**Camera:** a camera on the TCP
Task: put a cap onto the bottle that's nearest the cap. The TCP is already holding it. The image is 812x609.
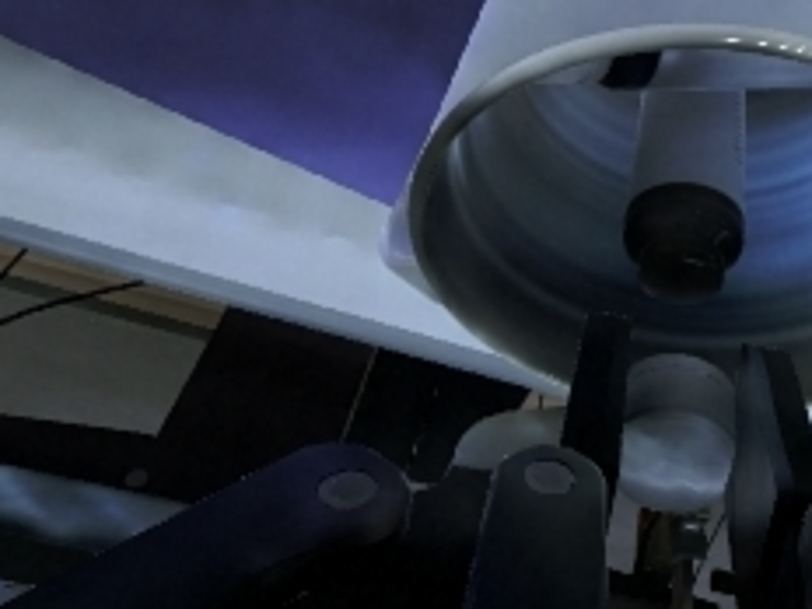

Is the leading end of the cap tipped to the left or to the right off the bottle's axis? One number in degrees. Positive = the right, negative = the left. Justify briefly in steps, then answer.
Leading end at (673, 404)
10 mm back along its center line: (672, 448)
If it were straight, that would be at (669, 462)
The difference has a component of 1.6 px to the right
At about 6.38 px/mm, that's 1.6 / 6.38 = 0.3 mm
Its back end leans asin(0.3 / 10) = 2° that way, so its leading end points to the left
So: -2
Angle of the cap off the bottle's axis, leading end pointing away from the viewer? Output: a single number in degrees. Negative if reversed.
21
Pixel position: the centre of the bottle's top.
(680, 280)
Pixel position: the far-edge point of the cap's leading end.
(670, 452)
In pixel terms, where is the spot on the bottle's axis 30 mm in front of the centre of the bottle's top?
(669, 430)
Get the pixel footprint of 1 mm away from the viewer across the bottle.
3.2
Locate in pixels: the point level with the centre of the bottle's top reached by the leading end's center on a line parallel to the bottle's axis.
(681, 286)
